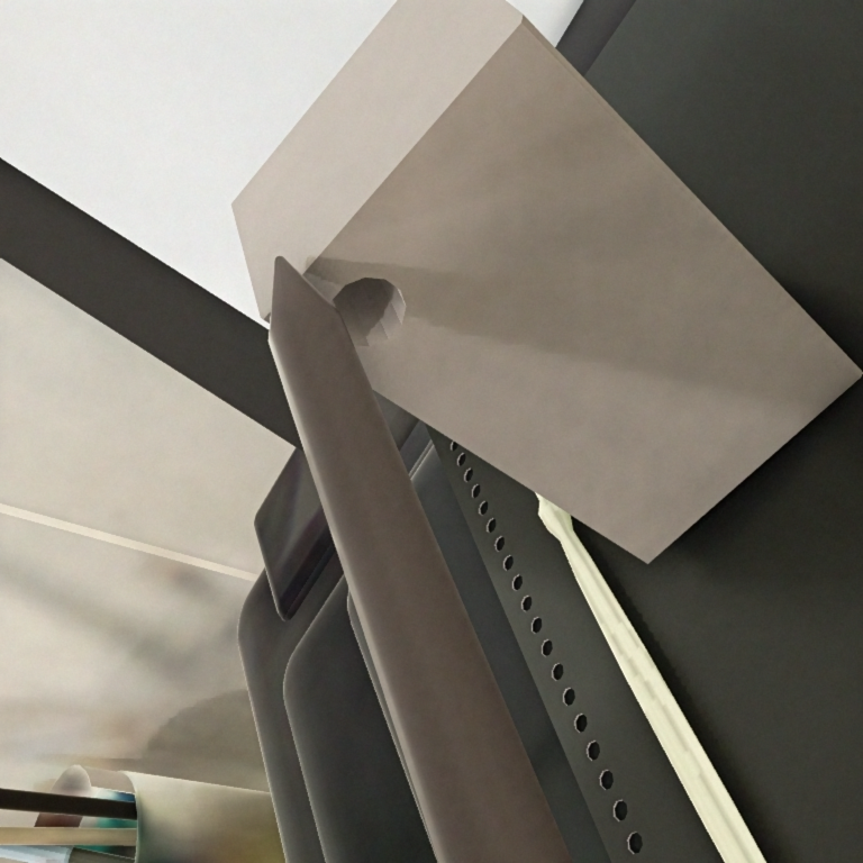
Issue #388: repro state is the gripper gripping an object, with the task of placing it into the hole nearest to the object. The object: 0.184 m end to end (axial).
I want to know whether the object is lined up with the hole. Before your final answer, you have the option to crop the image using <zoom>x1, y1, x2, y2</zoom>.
<zoom>0, 60, 430, 490</zoom>
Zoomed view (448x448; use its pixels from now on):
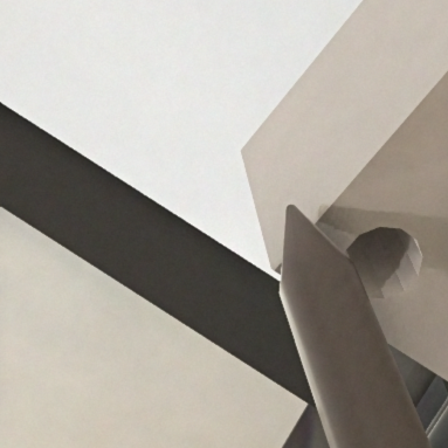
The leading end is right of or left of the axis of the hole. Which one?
left
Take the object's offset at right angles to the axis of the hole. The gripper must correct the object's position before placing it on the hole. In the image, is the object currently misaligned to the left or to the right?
To the left
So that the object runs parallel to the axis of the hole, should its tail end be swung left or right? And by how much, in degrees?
left, 1.2 degrees
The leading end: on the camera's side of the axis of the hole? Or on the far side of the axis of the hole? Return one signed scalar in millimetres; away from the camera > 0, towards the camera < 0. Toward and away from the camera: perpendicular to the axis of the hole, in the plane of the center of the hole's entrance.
-11.4
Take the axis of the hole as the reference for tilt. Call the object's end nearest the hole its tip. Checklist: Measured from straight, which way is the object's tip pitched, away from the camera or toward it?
The tip is pitched 6.9° toward the camera.
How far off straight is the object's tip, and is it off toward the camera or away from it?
6.9°, toward the camera
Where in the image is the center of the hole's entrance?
(382, 263)
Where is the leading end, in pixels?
(290, 206)
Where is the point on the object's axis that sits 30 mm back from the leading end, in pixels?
(356, 383)
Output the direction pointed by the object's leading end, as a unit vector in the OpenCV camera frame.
[-0.31, -0.66, 0.68]
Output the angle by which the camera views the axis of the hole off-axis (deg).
32.2 degrees
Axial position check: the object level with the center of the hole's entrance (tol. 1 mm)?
yes
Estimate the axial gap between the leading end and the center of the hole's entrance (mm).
0.5 mm
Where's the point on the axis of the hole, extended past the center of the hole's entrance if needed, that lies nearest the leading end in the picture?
(383, 265)
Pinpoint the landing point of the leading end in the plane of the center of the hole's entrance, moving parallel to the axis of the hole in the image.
(289, 204)
